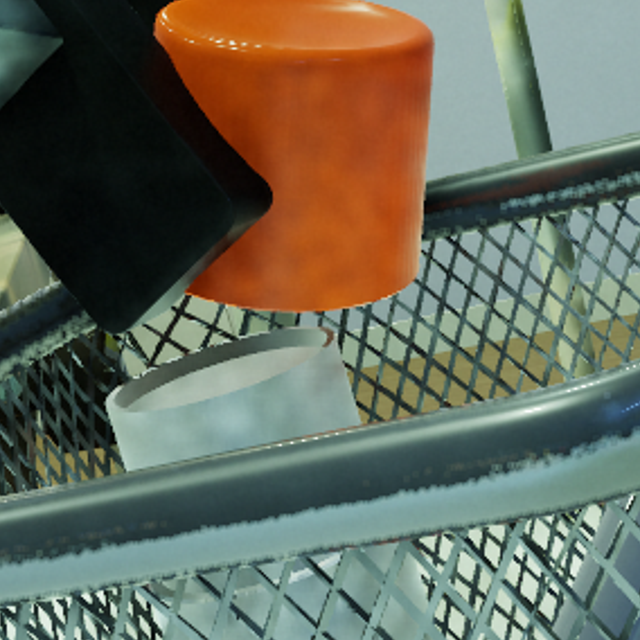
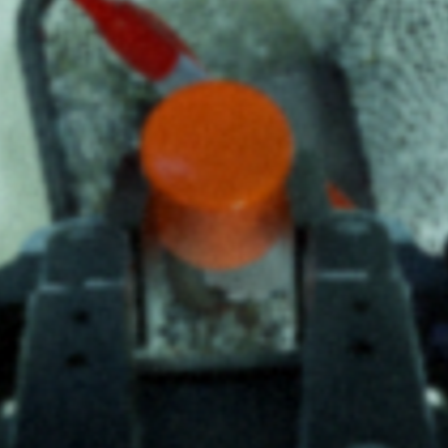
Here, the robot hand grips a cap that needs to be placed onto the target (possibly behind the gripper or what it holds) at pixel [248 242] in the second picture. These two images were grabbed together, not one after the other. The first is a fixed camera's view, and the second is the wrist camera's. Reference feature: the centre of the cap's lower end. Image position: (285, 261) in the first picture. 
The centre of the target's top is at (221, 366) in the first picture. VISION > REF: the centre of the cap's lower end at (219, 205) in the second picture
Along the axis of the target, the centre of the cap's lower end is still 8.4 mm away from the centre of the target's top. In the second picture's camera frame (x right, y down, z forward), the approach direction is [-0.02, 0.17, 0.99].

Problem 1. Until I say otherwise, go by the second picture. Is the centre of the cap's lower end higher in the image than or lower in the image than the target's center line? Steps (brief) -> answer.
Leading end at (219, 205), target at (248, 242)
Gap along the axis ≈ 8.4 mm
Pushed straight on, it lands at (219, 208)
Its miss has a component of 33.3 px up in the image
Scale that way ≈ 4.89 px/mm
Offset = 33.3 / 4.89 = 6.8 mm
Answer: higher
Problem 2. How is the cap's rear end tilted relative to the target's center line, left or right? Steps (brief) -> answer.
Leading end at (219, 205)
20 mm back along its center line: (216, 155)
If it were straight, that would be at (219, 196)
The difference has a component of 3.1 px left
At about 5.65 px/mm, that's 3.1 / 5.65 = 0.5 mm
Its rear end leans asin(0.5 / 20) = 1° that way, so its leading end points right
Answer: left
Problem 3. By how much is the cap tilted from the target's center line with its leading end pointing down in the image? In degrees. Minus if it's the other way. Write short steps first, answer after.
Leading end at (219, 205)
20 mm back along its center line: (216, 155)
If it were straight, that would be at (219, 196)
The difference has a component of 42.0 px up in the image
At about 5.63 px/mm, that's 42.0 / 5.63 = 7.5 mm
Its rear end leans asin(7.5 / 20) = 22° that way, so its leading end points down in the image
Answer: 22
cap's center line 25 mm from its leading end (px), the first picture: (297, 21)
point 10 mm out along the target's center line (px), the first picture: (192, 273)
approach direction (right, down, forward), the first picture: [0.25, 0.95, 0.19]
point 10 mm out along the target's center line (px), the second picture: (250, 240)
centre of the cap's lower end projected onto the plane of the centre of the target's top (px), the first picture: (308, 338)
